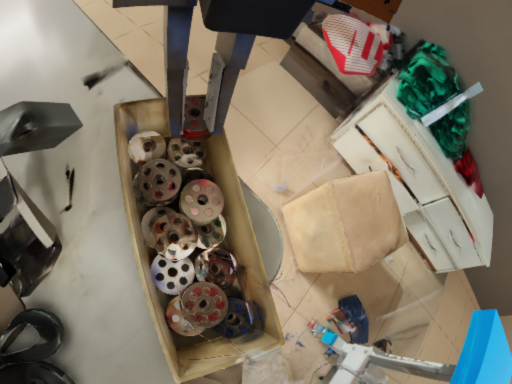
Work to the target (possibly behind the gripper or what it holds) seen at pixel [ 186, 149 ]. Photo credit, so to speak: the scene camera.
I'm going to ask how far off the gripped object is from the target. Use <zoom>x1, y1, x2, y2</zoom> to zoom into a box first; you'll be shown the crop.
<zoom>130, 80, 250, 200</zoom>
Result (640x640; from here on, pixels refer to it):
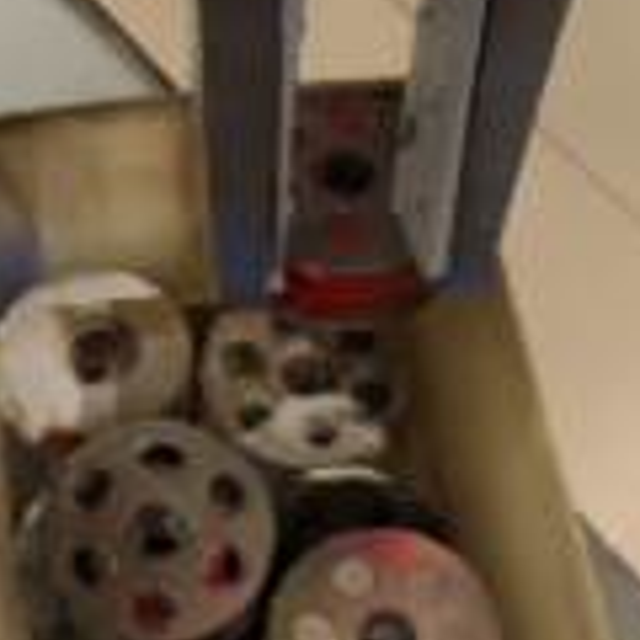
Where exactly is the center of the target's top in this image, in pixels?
[303, 371]
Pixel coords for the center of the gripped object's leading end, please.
[336, 240]
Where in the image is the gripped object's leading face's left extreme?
[222, 219]
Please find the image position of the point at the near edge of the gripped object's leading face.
[313, 331]
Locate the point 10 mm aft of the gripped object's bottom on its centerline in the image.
[346, 180]
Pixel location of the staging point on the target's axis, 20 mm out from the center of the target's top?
[322, 289]
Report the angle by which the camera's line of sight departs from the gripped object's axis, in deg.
41.0
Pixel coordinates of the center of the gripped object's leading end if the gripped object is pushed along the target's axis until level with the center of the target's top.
[314, 329]
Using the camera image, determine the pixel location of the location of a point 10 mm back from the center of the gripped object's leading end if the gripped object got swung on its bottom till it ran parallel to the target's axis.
[348, 190]
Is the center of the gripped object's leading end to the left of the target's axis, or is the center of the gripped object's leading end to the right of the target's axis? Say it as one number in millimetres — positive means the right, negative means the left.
0.2
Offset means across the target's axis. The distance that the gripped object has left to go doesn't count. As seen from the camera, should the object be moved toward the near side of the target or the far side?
near
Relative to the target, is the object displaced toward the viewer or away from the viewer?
Away from the viewer
